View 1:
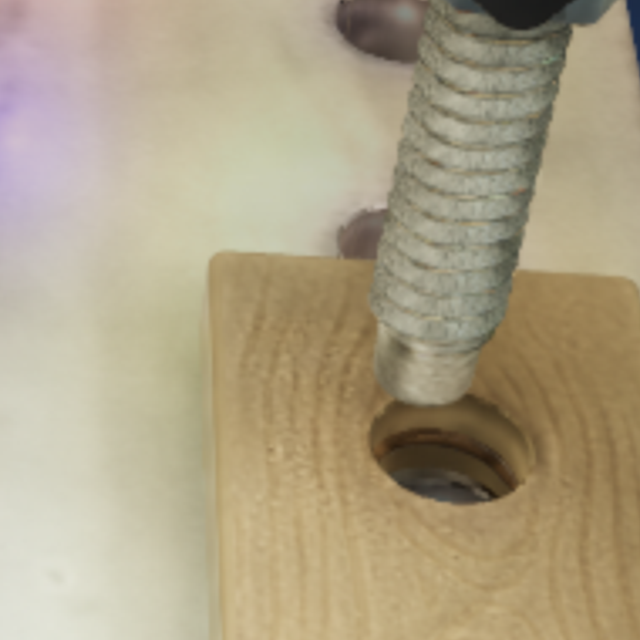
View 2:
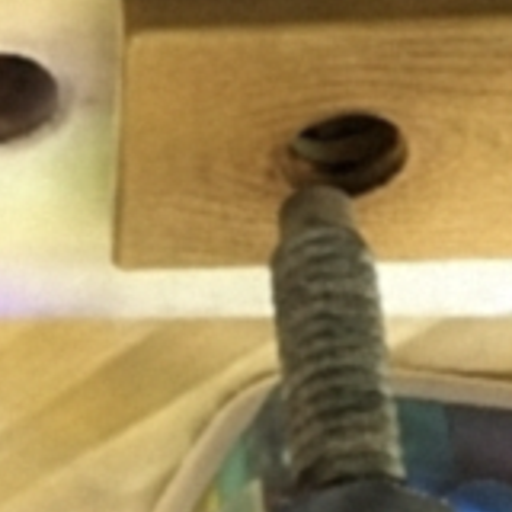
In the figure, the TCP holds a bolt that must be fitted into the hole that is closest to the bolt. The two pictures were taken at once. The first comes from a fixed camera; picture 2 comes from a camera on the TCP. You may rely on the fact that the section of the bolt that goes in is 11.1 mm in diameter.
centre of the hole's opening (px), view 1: (451,446)
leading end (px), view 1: (420,378)
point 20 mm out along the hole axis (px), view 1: (491,260)
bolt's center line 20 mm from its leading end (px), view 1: (462,187)
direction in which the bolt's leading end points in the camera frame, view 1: [-0.20, 0.81, 0.55]
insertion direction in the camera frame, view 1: [-0.19, 0.80, 0.57]
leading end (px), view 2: (314,207)
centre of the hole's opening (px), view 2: (344,158)
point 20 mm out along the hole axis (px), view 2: (366,303)
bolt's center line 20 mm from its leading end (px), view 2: (331,352)
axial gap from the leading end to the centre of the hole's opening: 4.4 mm
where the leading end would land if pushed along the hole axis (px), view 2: (310,177)
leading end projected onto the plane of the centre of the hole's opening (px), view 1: (412,417)
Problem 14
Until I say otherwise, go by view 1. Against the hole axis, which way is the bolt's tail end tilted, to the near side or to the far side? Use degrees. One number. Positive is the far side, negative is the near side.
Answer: 1
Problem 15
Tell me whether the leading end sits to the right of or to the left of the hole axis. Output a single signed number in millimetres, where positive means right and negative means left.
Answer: -3.7
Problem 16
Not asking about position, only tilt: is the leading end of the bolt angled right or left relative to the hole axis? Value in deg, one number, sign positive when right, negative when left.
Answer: -1
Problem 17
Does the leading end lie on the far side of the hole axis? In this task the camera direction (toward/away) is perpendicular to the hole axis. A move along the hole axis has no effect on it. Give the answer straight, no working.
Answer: yes
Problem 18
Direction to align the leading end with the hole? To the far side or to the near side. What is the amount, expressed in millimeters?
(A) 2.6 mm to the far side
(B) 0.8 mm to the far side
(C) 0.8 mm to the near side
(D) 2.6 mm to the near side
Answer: D
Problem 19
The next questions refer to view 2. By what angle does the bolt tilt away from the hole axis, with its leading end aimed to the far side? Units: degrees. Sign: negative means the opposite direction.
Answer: 1
